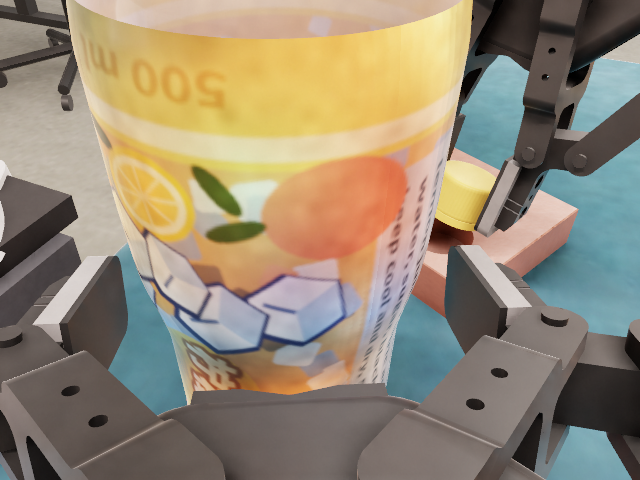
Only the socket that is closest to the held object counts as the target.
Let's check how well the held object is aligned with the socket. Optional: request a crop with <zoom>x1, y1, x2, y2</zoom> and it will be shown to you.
<zoom>390, 130, 540, 280</zoom>
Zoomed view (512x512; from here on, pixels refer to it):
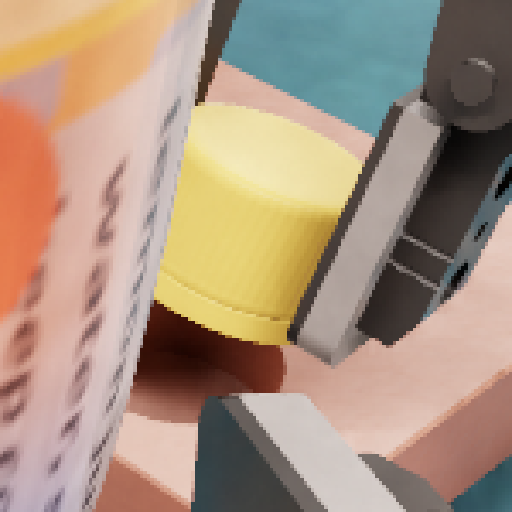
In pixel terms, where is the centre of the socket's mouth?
(174, 352)
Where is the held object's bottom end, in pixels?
(222, 281)
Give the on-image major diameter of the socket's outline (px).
224
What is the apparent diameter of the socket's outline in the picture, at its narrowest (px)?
133
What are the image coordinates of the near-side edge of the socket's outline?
(159, 421)
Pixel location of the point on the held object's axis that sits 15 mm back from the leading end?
(265, 188)
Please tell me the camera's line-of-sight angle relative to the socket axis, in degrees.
52
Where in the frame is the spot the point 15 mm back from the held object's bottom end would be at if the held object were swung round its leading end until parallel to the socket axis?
(241, 191)
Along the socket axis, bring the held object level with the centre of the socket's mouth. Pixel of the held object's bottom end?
(204, 369)
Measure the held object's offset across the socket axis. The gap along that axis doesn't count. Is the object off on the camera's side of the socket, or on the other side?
the camera's side
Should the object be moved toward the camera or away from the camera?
away from the camera
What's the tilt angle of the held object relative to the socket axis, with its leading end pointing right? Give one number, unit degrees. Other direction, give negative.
-12
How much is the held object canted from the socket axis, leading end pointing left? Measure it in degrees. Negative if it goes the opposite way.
+12
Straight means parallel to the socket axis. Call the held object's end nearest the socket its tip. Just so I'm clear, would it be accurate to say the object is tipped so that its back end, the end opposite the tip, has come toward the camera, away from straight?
No
